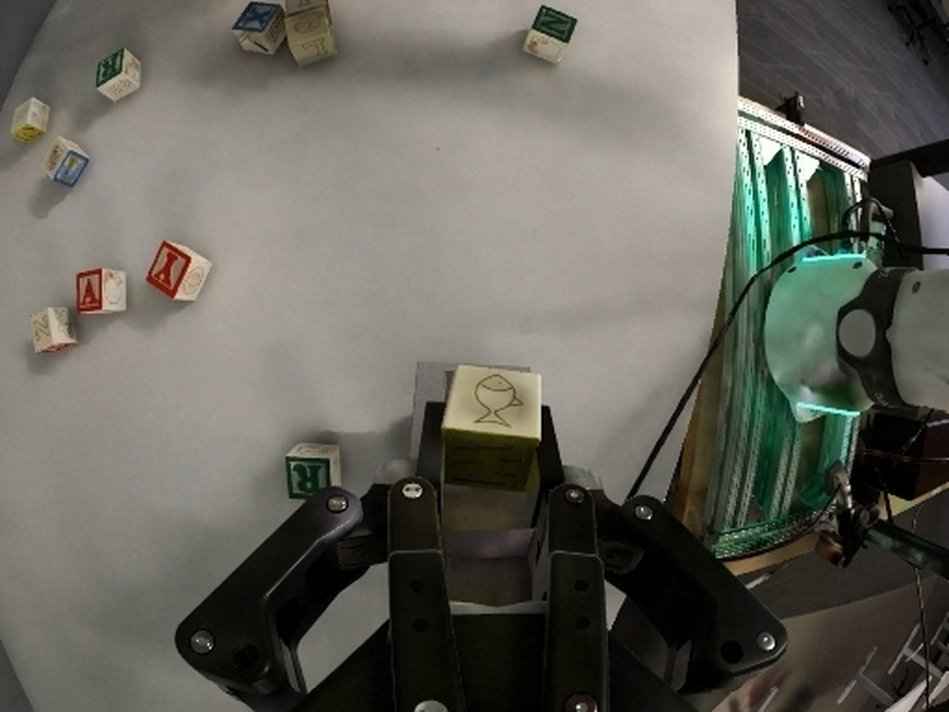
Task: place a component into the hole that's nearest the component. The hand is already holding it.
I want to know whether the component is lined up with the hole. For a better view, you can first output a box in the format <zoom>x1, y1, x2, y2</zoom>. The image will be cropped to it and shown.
<zoom>400, 340, 630, 570</zoom>
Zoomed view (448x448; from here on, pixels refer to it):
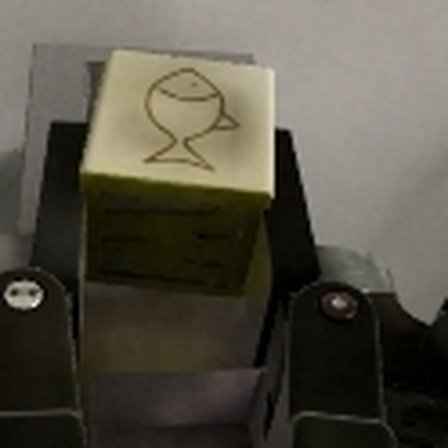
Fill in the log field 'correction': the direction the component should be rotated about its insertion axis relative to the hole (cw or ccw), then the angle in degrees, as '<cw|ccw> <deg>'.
ccw 9
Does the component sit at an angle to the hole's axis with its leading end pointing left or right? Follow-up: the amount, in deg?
0°
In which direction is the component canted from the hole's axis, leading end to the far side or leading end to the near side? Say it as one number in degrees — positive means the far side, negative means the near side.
8
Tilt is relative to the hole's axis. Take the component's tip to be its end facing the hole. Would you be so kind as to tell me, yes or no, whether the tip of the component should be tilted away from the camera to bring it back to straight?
No
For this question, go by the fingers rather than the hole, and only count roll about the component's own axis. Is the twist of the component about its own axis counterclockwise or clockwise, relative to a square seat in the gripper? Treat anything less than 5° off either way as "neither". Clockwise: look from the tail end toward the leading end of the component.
Clockwise
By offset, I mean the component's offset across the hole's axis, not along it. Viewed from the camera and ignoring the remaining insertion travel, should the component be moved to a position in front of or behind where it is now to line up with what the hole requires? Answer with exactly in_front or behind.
behind
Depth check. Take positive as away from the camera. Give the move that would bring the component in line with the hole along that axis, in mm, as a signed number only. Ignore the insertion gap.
+9
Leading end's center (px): (169, 227)
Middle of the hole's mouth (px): (164, 238)
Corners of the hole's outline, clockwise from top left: (86, 184), (229, 188), (252, 298), (87, 296)
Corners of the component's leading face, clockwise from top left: (102, 158), (249, 177), (244, 304), (77, 281)
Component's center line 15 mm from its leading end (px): (177, 174)
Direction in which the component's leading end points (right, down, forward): [-0.08, 0.78, 0.62]
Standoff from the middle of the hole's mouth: 12 mm
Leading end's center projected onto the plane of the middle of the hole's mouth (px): (162, 269)
